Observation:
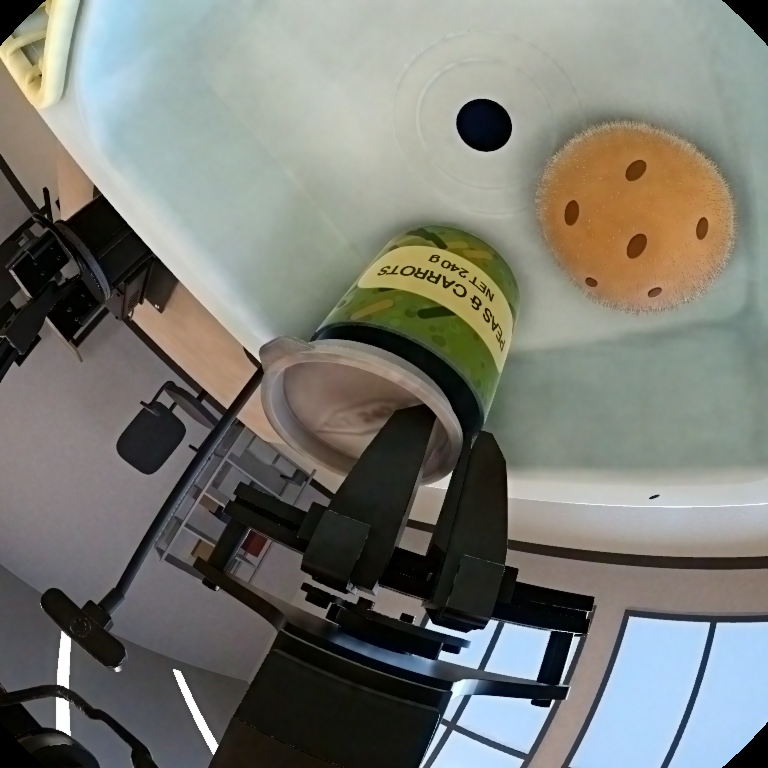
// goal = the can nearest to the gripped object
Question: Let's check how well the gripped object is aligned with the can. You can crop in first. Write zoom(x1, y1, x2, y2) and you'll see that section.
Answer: zoom(210, 200, 600, 590)
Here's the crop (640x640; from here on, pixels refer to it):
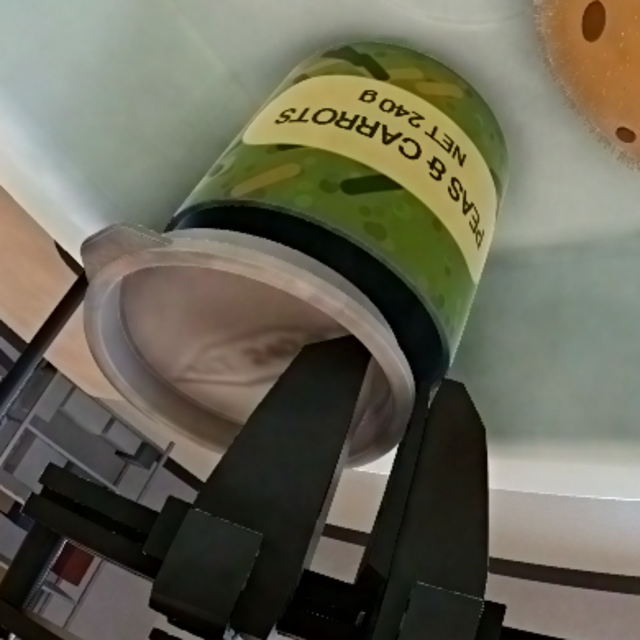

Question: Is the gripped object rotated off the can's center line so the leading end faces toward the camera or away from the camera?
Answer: away

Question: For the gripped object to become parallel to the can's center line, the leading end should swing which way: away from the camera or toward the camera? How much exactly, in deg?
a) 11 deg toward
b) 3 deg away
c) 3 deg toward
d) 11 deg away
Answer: a

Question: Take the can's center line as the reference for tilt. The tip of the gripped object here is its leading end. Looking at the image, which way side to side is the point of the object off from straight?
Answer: Left

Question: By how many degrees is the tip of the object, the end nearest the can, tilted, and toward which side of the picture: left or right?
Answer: 7° to the left

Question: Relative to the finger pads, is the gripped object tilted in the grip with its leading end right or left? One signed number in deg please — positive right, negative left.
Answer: -5
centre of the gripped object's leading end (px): (252, 346)
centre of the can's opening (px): (296, 319)
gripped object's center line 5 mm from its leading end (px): (244, 367)
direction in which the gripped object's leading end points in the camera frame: [0.26, -0.71, 0.65]
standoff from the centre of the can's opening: 9.5 mm
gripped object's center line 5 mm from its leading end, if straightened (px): (240, 367)
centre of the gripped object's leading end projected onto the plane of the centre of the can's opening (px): (274, 309)
